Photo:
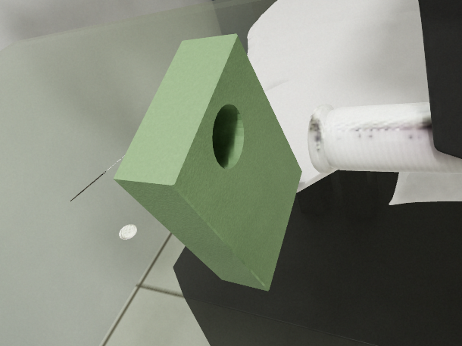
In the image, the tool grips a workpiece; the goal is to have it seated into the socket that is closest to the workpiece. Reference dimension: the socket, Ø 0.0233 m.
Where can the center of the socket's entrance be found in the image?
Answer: [229, 136]

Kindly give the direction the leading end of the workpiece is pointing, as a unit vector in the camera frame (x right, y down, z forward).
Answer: [-0.79, -0.01, 0.61]

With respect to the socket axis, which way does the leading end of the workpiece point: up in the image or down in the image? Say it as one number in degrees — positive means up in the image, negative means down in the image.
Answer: -3

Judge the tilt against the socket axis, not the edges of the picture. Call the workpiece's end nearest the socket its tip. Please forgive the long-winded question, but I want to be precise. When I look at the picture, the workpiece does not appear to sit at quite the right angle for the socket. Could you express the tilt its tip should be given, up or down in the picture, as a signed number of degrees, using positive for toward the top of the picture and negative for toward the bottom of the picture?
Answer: +3°

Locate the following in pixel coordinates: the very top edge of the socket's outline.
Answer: [230, 103]

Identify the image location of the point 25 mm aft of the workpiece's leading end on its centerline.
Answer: [408, 137]

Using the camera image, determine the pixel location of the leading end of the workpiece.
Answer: [319, 139]

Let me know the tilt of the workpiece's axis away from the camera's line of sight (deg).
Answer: 71 degrees

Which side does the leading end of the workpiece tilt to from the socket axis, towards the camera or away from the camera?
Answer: away

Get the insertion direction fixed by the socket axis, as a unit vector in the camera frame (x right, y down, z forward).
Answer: [-0.82, -0.06, 0.58]

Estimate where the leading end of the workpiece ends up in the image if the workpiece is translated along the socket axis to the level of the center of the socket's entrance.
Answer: [228, 136]
